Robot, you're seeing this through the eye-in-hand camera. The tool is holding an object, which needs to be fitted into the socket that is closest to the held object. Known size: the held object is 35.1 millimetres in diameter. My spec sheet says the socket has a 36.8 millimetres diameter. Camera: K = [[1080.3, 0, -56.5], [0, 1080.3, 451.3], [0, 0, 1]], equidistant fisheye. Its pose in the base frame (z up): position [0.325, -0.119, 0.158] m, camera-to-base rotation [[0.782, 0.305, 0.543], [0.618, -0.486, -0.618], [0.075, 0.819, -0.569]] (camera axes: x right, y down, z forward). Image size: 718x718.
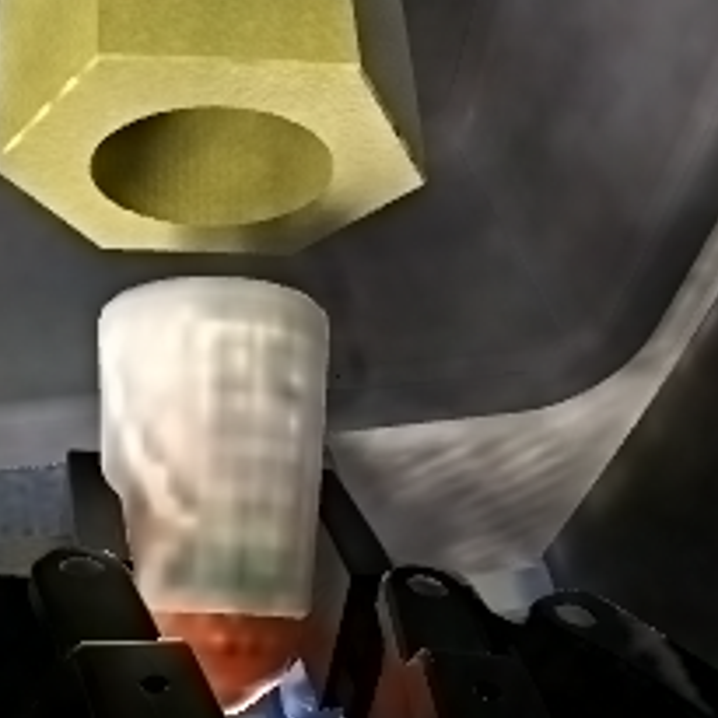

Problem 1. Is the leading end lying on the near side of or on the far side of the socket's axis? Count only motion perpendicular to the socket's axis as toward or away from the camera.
Far side
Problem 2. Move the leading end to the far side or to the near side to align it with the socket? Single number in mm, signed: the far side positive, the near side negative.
-11.0
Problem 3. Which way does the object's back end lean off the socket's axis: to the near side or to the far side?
Far side
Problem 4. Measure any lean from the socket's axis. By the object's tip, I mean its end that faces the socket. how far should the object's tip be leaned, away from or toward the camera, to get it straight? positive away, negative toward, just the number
+4°
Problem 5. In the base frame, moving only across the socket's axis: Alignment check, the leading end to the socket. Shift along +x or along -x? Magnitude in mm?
8.4 mm -x
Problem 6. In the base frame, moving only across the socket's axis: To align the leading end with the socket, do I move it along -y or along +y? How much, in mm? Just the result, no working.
6.2 mm +y
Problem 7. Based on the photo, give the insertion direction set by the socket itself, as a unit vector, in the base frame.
[-0.11, 0.37, -0.92]
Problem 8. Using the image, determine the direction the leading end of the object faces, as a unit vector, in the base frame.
[-0.15, 0.42, -0.90]
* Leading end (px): (214, 310)
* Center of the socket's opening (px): (211, 171)
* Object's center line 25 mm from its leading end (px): (211, 472)
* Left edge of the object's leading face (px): (102, 308)
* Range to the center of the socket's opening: 16.4 cm
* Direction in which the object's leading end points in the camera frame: [0.07, -0.98, 0.17]
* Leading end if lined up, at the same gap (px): (214, 281)
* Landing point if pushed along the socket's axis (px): (212, 205)
